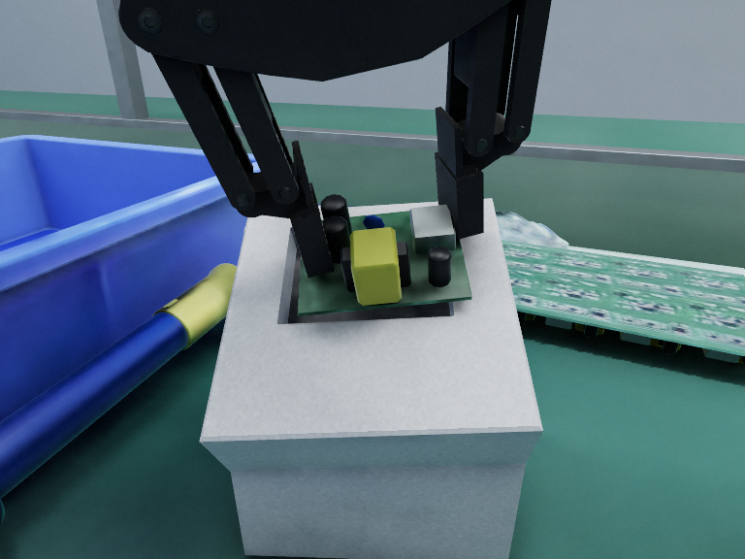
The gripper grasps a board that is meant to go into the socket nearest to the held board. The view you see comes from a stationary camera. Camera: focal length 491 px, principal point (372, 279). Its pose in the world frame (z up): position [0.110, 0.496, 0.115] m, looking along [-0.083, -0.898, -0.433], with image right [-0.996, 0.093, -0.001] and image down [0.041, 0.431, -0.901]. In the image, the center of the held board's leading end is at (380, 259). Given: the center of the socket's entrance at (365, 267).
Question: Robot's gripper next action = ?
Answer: Turn the board 3° clockwise, as seen from its back end. Shift the board 5.0 mm left. Then push it straight in.

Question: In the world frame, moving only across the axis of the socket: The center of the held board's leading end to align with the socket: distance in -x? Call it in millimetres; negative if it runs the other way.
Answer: -4.9

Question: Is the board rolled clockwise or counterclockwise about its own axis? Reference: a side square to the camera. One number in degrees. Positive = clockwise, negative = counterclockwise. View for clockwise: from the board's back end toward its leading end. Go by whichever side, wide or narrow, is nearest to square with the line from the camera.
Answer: 3

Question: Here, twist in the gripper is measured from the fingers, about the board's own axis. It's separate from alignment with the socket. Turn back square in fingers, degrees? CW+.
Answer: -11°

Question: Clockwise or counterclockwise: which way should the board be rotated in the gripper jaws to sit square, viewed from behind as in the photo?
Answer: Counterclockwise

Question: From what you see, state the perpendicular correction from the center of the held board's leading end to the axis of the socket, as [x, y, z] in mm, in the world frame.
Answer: [4.9, 0.2, -0.8]

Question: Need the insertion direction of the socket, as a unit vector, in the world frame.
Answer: [-0.12, -0.44, -0.89]

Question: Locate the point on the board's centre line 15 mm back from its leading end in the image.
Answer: (376, 223)

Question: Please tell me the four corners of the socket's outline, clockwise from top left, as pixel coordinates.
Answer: (290, 227), (442, 218), (454, 316), (276, 324)

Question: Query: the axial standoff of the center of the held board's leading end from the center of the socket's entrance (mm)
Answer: 2.5 mm

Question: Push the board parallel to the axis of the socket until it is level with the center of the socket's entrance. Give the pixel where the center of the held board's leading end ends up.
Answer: (381, 264)

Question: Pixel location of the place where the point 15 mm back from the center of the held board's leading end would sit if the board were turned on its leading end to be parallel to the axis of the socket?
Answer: (377, 223)
